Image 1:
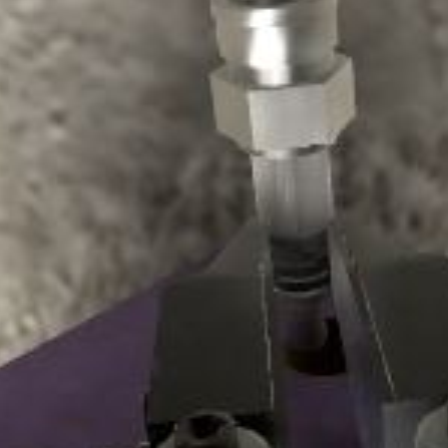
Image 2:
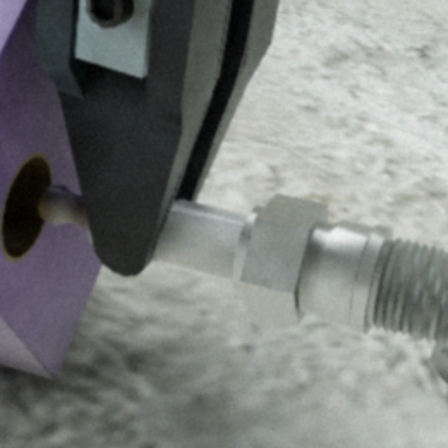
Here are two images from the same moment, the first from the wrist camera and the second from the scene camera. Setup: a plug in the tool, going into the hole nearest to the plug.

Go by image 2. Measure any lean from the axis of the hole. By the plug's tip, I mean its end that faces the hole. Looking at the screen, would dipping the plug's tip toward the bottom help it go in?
No
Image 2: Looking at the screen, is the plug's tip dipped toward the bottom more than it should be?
Yes
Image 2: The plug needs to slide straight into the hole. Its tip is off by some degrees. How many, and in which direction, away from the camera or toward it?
7.1 degrees, away from the camera.
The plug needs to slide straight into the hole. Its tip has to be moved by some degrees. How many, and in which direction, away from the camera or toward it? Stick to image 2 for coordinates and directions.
7.1 degrees, toward the camera.
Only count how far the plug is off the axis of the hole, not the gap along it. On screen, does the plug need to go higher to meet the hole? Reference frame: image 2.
No
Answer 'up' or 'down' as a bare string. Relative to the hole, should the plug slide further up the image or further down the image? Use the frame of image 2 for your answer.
down
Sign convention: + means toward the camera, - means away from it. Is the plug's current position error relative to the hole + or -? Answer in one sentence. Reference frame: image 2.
The error is -.
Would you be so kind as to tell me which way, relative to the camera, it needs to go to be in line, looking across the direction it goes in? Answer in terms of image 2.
Toward the camera
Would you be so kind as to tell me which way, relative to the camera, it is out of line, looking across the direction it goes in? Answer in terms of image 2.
Away from the camera
